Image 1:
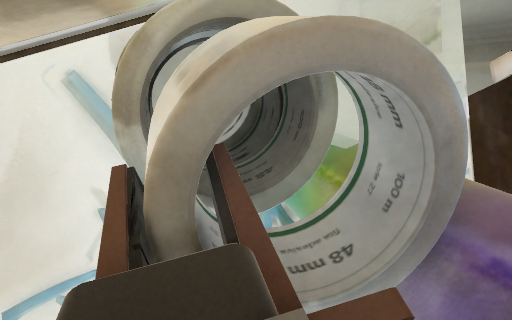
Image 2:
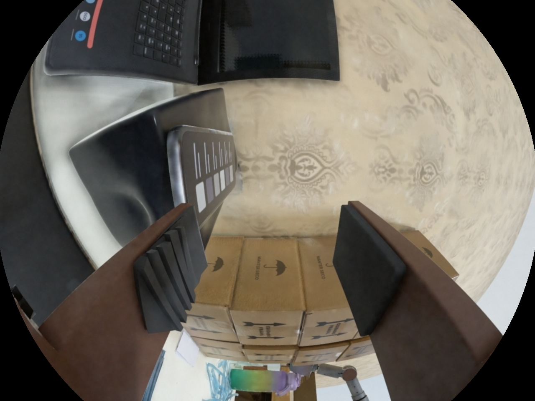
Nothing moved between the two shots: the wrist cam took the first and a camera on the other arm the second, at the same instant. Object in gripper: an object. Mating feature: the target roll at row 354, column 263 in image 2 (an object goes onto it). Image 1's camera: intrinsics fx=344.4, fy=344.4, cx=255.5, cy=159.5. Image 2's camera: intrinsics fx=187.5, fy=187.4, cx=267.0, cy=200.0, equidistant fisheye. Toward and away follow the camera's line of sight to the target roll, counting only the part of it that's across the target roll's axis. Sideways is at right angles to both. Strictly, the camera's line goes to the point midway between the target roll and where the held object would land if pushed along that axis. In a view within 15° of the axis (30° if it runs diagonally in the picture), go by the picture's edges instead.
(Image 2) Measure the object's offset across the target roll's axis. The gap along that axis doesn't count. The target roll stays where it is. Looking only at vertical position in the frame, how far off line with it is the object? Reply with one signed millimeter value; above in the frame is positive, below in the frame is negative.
-17.5 mm

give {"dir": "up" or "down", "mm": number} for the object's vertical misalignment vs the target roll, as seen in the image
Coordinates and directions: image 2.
{"dir": "down", "mm": 17.5}

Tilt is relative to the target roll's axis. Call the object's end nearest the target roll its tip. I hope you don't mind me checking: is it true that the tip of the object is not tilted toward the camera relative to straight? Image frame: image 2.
Yes

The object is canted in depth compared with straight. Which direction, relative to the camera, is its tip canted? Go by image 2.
Away from the camera

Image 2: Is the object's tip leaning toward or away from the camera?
It's leaning away from the camera.

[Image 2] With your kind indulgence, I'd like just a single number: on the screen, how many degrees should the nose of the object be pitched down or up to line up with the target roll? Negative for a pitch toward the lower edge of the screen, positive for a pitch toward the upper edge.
-5°

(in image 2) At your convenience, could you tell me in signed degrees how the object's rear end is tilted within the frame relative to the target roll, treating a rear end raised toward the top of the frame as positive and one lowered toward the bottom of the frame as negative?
-5°

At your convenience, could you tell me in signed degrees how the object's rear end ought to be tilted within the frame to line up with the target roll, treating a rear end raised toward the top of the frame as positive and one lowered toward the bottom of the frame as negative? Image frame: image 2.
+5°
